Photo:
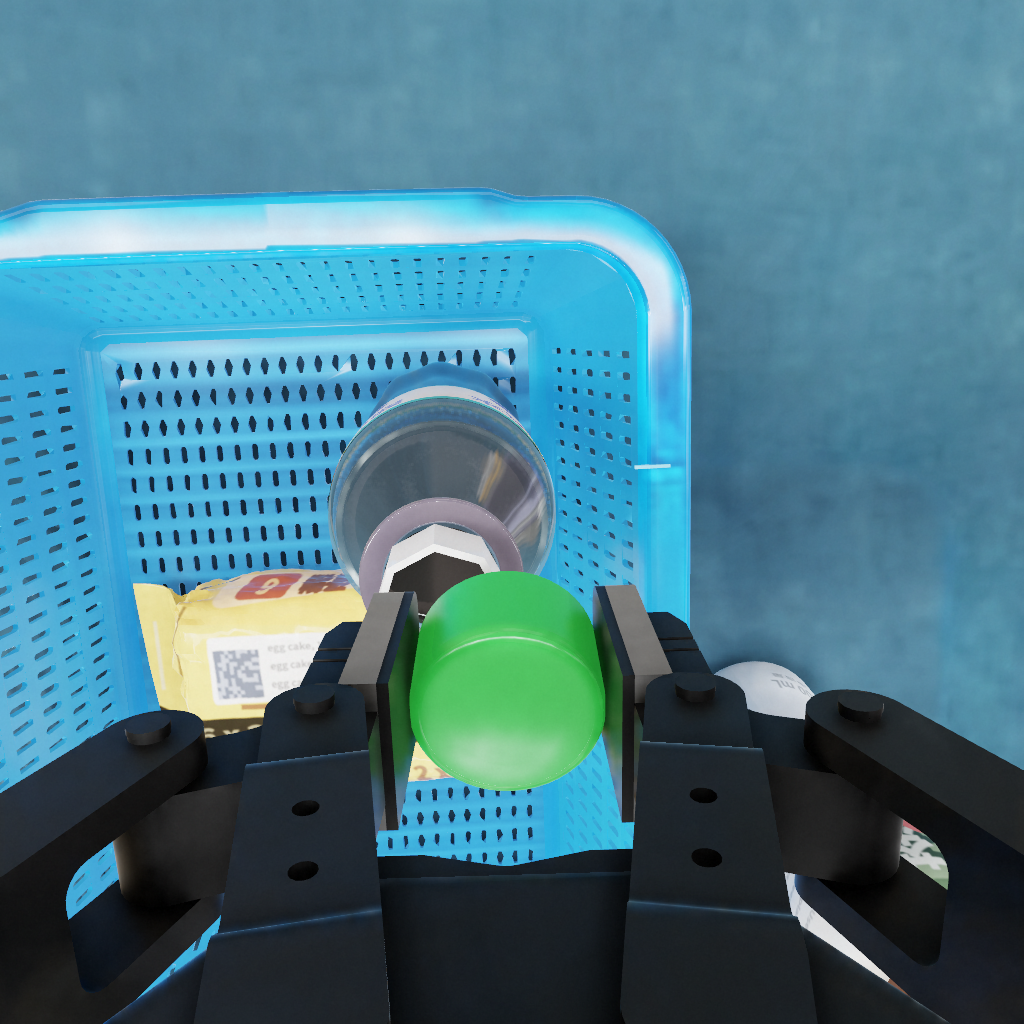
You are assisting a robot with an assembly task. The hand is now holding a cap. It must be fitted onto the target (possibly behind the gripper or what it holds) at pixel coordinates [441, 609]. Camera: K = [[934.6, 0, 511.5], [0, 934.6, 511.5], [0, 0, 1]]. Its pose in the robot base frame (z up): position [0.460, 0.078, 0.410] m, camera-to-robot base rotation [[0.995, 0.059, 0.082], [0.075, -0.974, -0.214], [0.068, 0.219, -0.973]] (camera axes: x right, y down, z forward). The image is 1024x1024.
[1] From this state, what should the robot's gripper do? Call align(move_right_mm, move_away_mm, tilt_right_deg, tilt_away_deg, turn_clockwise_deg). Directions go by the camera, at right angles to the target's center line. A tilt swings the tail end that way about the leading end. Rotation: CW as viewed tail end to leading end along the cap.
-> align(-11.1, -3.0, 4, -11, 0)

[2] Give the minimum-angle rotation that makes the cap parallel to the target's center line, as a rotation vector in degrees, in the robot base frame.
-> [-11, 2, 0]

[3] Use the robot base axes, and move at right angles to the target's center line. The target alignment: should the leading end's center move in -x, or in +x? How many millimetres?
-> -x, 11 mm

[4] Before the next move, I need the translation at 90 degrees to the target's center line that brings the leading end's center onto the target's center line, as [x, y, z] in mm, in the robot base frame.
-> [-11.4, 1.4, 0.0]

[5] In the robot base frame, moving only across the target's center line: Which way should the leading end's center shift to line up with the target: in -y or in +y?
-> +y

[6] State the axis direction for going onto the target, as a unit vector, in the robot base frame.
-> [0.00, 0.00, -1.00]

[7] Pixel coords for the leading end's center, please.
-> (506, 650)

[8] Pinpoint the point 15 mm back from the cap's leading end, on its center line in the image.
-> (507, 701)

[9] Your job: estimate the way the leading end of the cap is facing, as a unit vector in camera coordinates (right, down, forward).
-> [-0.01, -0.40, 0.92]

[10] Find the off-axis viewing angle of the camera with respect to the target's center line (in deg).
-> 19°

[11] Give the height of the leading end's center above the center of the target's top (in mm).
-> 16 mm

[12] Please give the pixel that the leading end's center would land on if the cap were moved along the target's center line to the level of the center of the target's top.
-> (501, 619)

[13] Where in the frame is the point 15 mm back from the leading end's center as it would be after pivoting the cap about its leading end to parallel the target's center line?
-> (512, 685)

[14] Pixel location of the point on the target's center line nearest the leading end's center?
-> (440, 639)
